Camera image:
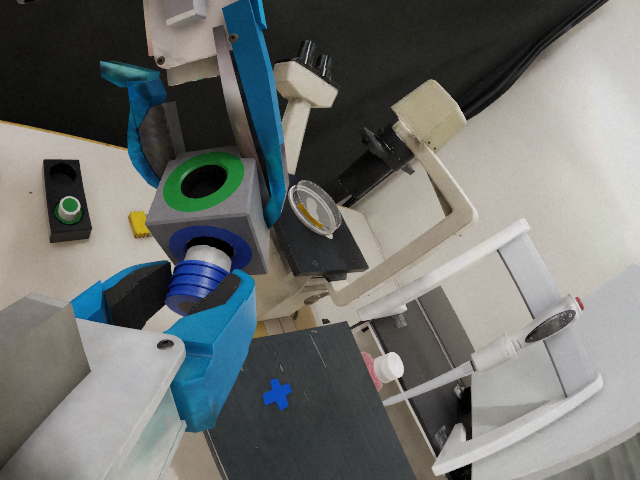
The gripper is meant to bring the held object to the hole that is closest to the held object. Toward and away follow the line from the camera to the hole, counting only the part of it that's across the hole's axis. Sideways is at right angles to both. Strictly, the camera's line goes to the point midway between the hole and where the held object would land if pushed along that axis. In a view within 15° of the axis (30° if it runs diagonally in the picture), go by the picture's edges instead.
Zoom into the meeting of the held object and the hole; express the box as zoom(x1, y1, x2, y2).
zoom(150, 230, 250, 330)
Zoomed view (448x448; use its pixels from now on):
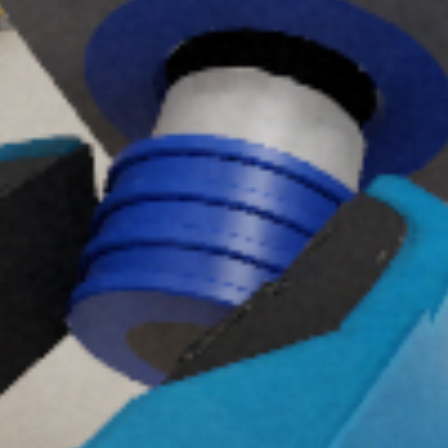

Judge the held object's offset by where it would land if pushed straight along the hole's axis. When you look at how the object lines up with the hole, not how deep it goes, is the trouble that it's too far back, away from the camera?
Yes

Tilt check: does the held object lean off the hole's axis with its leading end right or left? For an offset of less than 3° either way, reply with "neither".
right

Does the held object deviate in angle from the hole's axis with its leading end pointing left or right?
right

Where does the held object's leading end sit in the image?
(264,125)

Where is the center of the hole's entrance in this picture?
(267,99)

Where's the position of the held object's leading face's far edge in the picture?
(257,174)

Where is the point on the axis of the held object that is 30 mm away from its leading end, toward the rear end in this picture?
(221,301)

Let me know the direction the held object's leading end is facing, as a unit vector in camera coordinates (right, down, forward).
[0.02, -0.80, 0.60]

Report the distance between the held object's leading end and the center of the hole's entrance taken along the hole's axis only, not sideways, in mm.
2.1 mm

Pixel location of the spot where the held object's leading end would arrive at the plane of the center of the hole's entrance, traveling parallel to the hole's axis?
(266,113)

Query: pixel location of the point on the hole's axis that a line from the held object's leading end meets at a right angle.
(266,111)

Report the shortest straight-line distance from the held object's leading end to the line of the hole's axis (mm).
3.9 mm
